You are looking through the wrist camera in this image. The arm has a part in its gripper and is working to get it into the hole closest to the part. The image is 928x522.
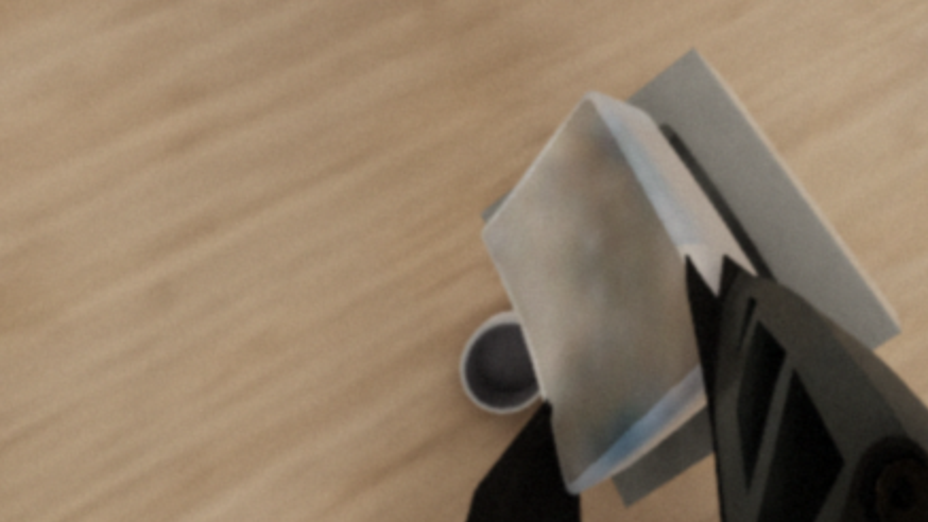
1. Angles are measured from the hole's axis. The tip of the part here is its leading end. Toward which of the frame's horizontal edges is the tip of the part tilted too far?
Toward the bottom edge
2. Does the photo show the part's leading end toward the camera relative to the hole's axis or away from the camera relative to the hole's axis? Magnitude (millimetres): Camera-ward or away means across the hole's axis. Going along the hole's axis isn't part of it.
toward, 4.9 mm
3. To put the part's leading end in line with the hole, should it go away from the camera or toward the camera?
away
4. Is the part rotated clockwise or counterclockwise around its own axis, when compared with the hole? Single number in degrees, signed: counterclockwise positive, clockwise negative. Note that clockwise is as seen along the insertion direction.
3
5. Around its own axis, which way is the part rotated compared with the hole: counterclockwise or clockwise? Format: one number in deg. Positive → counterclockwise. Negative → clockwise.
3
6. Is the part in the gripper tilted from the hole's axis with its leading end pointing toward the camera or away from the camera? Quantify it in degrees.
toward, 15 degrees
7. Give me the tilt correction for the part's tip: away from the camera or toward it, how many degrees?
Away from the camera, 15°
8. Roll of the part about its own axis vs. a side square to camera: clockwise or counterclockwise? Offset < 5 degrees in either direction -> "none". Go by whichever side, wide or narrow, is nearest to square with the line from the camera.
counterclockwise
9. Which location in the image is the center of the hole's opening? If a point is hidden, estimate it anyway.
(655, 268)
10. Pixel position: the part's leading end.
(639, 274)
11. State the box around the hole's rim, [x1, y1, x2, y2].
[529, 117, 807, 434]
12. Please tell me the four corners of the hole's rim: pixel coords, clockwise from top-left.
(529, 223), (669, 117), (807, 323), (639, 434)
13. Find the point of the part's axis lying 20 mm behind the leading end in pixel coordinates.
(580, 276)
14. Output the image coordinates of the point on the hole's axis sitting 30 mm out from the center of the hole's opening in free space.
(608, 276)
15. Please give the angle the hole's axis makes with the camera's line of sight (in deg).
21 degrees
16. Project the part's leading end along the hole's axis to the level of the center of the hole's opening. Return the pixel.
(672, 268)
